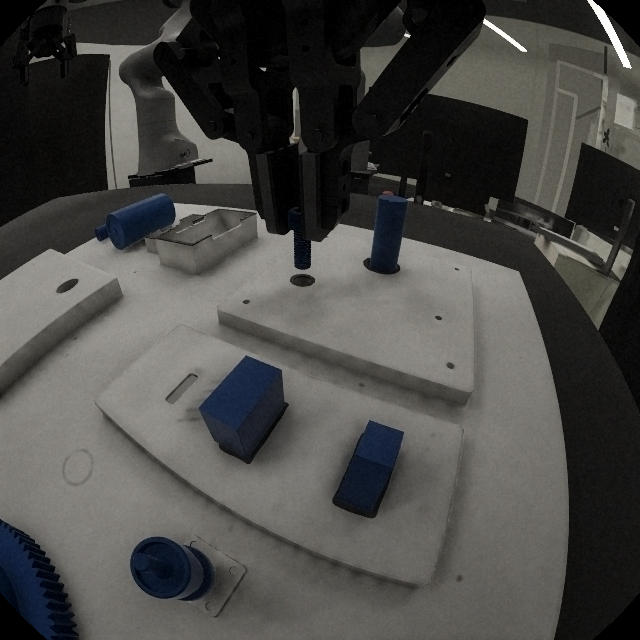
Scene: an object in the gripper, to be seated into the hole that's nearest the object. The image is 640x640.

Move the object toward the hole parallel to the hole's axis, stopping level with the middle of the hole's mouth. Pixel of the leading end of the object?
[302, 283]
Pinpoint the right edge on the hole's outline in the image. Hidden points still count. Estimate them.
[311, 280]
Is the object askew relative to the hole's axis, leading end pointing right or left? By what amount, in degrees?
right, 1°
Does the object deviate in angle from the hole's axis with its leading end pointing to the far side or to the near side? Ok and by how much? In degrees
far side, 1°
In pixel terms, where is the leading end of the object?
[302, 266]
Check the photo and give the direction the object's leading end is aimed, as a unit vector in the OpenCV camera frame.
[-0.02, 0.78, 0.62]
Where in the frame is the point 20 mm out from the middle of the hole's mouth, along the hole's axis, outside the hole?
[302, 243]
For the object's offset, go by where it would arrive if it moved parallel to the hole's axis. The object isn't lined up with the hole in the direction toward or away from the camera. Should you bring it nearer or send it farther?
Farther
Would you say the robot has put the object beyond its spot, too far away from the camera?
No
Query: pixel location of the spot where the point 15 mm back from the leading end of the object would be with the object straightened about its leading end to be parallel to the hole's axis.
[303, 237]
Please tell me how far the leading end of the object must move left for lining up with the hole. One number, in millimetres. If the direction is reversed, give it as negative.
0.0
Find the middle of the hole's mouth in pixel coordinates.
[302, 279]
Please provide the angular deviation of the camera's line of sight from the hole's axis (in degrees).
60°
